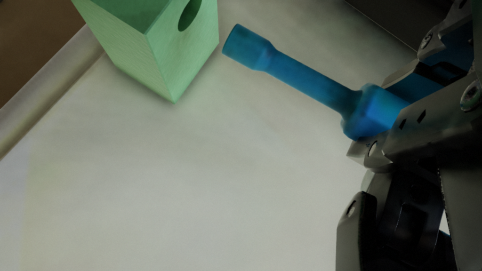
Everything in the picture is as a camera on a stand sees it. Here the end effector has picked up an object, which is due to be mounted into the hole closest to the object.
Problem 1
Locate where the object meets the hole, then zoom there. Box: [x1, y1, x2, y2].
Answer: [140, 0, 340, 200]
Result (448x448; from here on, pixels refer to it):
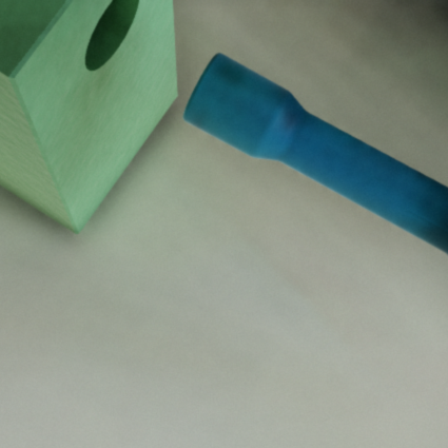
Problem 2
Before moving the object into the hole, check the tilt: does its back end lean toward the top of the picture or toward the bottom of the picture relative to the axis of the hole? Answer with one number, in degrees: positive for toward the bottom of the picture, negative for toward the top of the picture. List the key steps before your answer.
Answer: Leading end at (199, 85)
30 mm back along its center line: (364, 176)
If it were straight, that would be at (359, 185)
The difference has a component of 9.9 px toward the top of the picture
At about 6.41 px/mm, that's 9.9 / 6.41 = 1.5 mm
Its back end leans asin(1.5 / 30) = 3° that way, so its leading end points toward the bottom of the picture
=> -3
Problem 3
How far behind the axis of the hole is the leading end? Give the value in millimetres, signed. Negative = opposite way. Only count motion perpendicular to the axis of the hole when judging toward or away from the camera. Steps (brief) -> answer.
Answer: Leading end at (199, 85), hole at (112, 29)
Gap along the axis ≈ 16.4 mm
Pushed straight in, it lands at (114, 32)
Its miss has a component of 3.3 px away from the viewer
Scale that way ≈ 2.03 px/mm
Offset = 3.3 / 2.03 = 1.6 mm
=> +1.6
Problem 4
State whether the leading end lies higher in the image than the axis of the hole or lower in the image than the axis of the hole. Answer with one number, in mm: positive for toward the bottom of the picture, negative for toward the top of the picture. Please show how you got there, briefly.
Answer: Leading end at (199, 85), hole at (112, 29)
Gap along the axis ≈ 16.4 mm
Pushed straight in, it lands at (114, 32)
Its miss has a component of 2.0 px toward the bottom of the picture
Scale that way ≈ 6.34 px/mm
Offset = 2.0 / 6.34 = 0.3 mm
=> +0.3
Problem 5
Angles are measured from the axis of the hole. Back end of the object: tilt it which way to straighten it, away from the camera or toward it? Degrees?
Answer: Toward the camera, 7°
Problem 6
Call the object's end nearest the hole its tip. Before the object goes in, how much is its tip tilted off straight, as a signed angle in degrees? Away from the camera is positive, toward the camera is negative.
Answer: -7°
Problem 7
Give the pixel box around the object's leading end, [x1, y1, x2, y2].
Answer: [181, 50, 217, 119]
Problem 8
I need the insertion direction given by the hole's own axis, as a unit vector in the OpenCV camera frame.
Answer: [-0.84, -0.54, 0.09]
